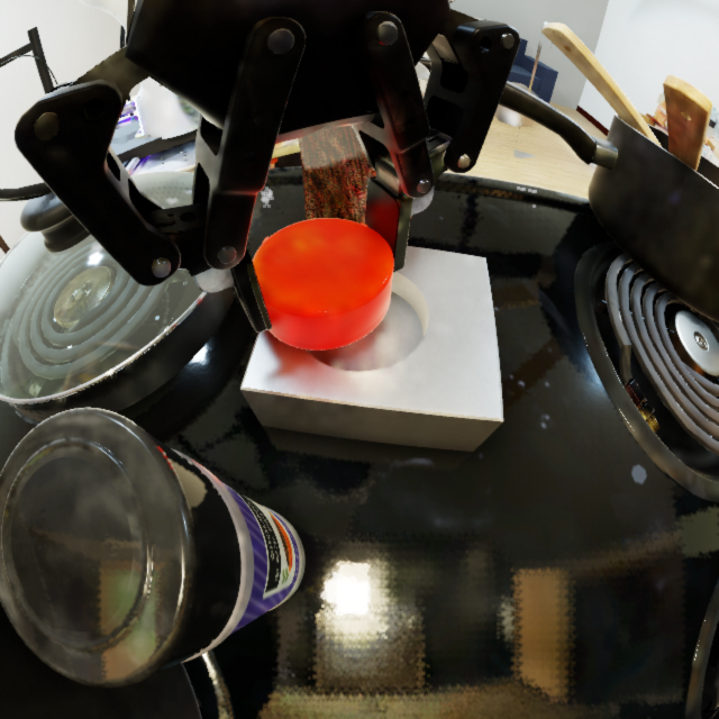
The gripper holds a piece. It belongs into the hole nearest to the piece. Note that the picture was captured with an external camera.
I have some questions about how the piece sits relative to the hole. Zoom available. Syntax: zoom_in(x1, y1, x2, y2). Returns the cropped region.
zoom_in(130, 50, 510, 430)
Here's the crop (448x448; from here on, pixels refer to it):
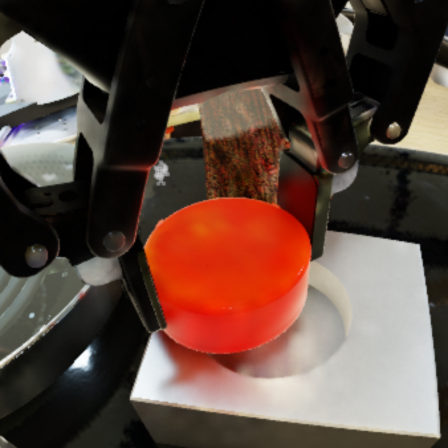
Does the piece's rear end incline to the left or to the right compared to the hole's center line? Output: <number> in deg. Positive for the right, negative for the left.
-1
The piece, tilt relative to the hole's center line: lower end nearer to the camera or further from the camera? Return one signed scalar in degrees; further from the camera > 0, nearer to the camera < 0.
0
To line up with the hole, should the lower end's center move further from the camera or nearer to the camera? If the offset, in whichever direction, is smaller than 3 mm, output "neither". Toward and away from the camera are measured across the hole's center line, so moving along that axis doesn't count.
Nearer
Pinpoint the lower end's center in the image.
(229, 290)
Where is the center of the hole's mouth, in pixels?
(272, 307)
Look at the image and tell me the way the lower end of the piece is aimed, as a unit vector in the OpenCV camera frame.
[-0.01, 0.53, 0.85]
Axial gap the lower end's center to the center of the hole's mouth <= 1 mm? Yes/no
Yes
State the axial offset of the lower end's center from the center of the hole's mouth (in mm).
1
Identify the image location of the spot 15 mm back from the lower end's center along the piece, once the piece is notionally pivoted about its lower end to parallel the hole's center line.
(227, 260)
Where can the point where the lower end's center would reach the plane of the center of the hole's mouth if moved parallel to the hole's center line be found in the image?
(229, 292)
